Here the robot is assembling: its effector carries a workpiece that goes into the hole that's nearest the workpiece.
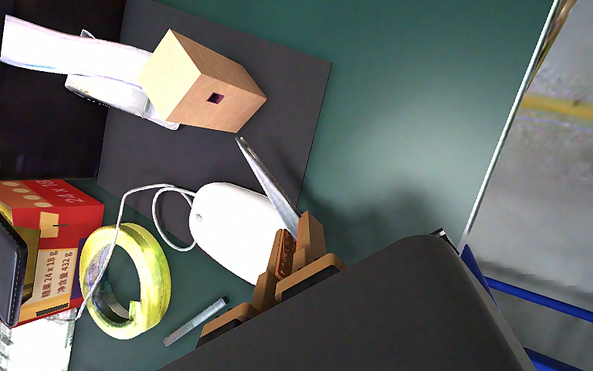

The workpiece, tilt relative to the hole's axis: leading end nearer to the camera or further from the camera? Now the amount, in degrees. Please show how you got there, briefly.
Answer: If it were straight, the workpiece would be seen about 63° from end-on
It's seen about 73° from end-on
Its tail end leans 73 - 63 = 10° further from the camera, so its leading end points nearer to the camera
=> Nearer, 10°
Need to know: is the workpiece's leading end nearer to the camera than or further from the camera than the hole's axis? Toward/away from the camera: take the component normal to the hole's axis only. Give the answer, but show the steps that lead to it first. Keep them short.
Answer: Leading end at (238, 137), hole at (215, 98)
Gap along the axis ≈ 32.3 mm
Pushed straight in, it lands at (211, 98)
Its miss has a component of 2.8 px nearer to the camera
Scale that way ≈ 0.98 px/mm
Offset = 2.8 / 0.98 = 2.9 mm
=> Nearer
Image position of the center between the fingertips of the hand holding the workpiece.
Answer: (299, 229)
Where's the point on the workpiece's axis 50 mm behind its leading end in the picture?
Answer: (285, 207)
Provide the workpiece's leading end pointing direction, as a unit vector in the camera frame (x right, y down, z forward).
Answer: [-0.56, -0.83, 0.06]
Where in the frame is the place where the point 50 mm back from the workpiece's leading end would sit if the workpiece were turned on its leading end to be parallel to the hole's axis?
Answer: (286, 205)
